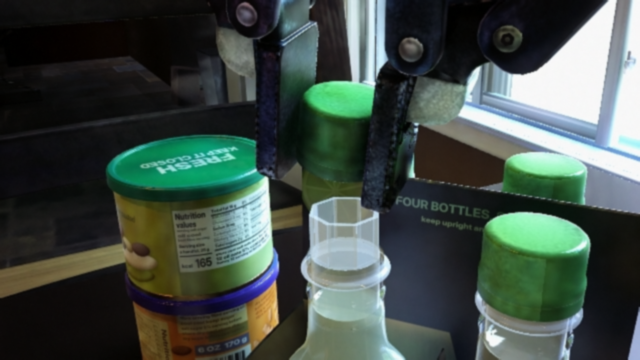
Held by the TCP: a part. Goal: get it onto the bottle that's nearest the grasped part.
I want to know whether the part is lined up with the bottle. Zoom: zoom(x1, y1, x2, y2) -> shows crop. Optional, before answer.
zoom(210, 60, 420, 270)
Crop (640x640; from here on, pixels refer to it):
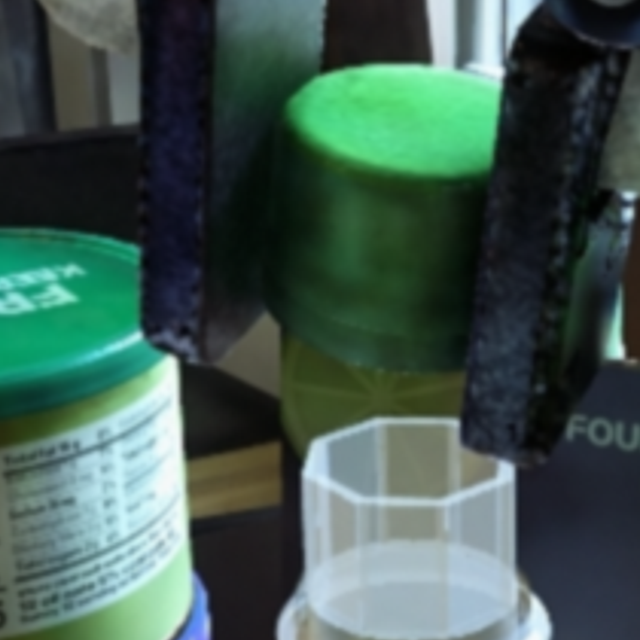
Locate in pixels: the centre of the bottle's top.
(410, 459)
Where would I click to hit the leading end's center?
(403, 296)
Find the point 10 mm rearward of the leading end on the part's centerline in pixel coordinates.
(414, 197)
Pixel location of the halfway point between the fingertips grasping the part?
(370, 355)
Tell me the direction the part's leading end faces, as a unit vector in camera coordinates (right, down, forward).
[-0.07, 0.84, 0.54]
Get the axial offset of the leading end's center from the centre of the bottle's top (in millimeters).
16 mm
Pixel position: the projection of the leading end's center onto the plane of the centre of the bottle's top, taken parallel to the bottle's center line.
(406, 459)
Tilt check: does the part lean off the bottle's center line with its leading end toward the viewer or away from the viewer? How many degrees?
Away, 11.3°
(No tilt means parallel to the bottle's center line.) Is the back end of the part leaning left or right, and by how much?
Right, 6.3°
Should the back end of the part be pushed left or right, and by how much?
Left, 6.3°
